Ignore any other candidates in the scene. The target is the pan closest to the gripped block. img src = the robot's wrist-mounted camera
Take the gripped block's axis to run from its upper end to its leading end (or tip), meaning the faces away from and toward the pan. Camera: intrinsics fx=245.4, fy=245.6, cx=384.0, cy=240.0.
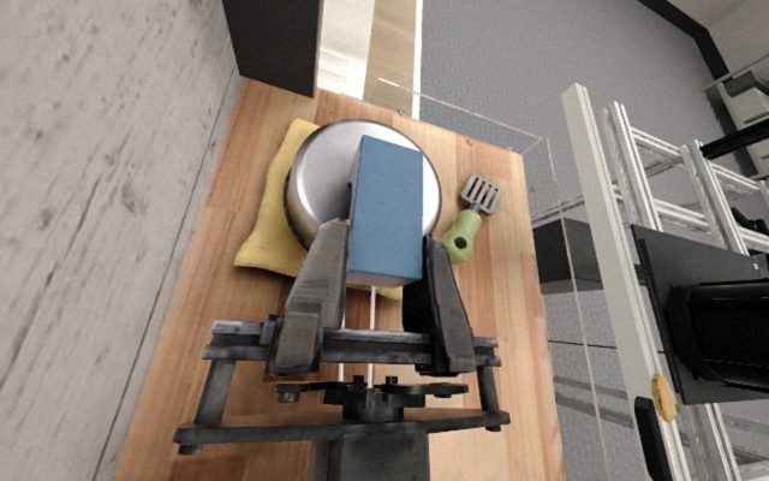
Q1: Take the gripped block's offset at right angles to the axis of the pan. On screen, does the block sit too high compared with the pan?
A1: No

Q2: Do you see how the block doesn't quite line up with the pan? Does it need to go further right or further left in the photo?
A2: It needs to go further right.
